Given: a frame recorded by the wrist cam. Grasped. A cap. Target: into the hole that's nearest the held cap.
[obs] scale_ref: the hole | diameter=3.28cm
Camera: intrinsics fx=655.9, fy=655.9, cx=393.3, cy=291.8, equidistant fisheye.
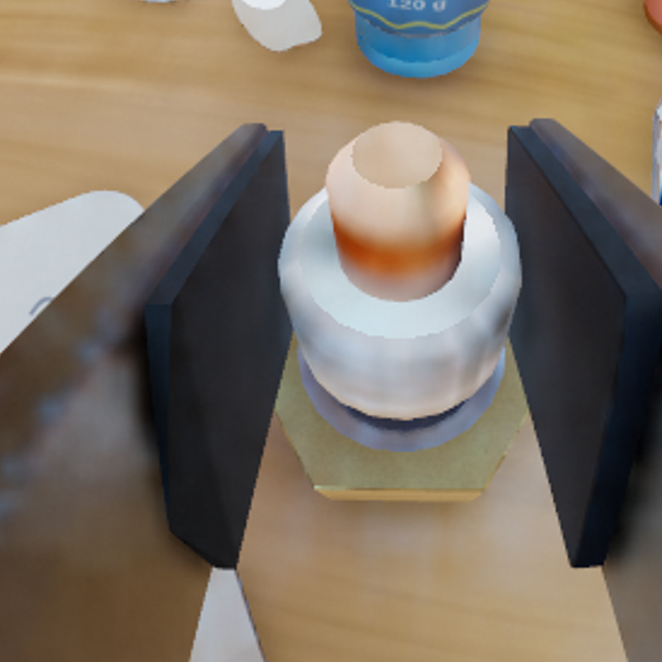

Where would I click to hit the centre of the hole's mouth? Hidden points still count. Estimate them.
(401,348)
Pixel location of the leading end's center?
(402,320)
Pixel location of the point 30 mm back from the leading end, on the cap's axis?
(398,191)
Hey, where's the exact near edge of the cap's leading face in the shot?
(405,419)
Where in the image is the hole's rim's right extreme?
(485,345)
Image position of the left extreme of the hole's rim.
(317,350)
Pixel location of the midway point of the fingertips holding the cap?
(399,220)
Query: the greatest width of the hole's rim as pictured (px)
167 px
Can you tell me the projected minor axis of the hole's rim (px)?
159 px
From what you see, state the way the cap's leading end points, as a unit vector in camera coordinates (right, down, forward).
[0.03, 0.51, 0.86]
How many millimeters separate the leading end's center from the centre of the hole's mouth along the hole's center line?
31.2 mm
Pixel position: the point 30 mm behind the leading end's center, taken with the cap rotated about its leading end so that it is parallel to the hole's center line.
(399,226)
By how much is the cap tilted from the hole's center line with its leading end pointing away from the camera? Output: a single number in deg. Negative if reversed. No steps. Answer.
-8.7
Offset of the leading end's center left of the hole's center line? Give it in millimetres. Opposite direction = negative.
-0.3
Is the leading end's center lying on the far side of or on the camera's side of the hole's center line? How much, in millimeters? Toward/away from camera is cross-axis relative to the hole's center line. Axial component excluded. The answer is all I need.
camera's side, 5.2 mm
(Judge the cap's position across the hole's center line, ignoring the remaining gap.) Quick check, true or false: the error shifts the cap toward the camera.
True
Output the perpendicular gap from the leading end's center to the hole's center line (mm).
5.2 mm
